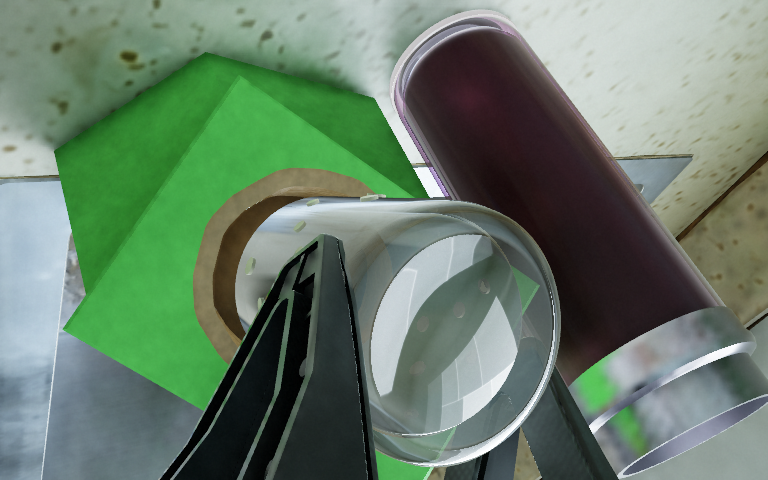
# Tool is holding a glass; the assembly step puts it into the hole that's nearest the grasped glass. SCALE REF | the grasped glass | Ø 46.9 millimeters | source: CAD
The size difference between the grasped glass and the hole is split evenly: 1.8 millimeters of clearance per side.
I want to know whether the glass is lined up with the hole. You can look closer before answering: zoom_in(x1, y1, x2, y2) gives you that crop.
zoom_in(100, 10, 570, 480)
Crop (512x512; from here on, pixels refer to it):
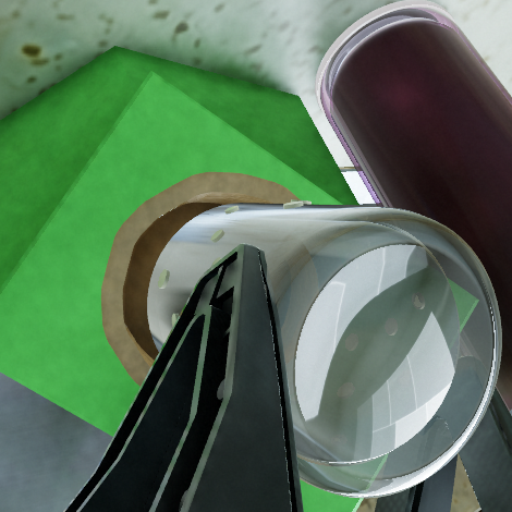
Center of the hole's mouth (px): (228, 294)
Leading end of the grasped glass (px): (238, 298)
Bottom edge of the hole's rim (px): (227, 399)
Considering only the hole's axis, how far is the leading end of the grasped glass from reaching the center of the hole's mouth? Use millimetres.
Can't tell exactly when looking along the axis: about 7 to 27 mm. A look from the side would settle it.
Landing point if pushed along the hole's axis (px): (228, 295)
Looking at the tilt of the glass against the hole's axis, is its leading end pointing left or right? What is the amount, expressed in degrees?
13 degrees left
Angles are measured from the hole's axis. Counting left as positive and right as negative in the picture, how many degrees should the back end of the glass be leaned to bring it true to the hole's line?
13°
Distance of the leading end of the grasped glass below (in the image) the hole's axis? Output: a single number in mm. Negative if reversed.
0
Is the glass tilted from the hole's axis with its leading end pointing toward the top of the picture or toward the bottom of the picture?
Up
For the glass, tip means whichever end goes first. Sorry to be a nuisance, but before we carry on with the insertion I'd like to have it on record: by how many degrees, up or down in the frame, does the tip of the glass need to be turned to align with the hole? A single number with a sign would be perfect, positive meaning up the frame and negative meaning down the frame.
-6°
